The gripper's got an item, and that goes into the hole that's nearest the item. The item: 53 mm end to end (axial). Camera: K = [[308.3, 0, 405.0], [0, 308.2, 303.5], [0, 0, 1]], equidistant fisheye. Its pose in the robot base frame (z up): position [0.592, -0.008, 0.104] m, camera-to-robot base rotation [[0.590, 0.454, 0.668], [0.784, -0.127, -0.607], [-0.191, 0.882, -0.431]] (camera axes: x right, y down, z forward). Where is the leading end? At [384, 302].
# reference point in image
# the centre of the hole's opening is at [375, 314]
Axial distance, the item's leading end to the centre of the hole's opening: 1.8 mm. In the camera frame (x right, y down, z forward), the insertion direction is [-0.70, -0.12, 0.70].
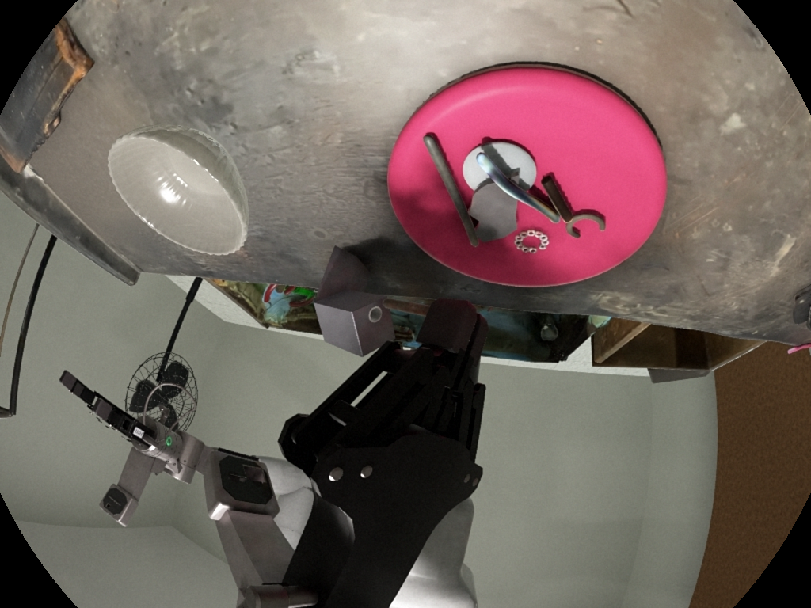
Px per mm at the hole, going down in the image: 2.0
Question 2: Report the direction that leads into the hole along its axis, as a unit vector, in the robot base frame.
[0.00, -0.96, -0.27]
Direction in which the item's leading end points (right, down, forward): [-0.70, -0.12, 0.70]
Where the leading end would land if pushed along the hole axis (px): [382, 302]
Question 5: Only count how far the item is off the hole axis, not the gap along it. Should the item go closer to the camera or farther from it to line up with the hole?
Closer
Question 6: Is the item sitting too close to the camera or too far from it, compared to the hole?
Too far
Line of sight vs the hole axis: 40 degrees
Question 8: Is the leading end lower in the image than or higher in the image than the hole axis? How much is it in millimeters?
6.7 mm higher
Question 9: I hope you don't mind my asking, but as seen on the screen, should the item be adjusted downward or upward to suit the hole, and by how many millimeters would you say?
Downward, 6.7 mm
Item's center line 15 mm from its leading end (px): [405, 306]
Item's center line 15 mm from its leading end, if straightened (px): [405, 306]
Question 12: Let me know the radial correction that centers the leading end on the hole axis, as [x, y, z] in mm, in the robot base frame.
[-0.5, -2.0, 7.0]
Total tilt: 0 degrees
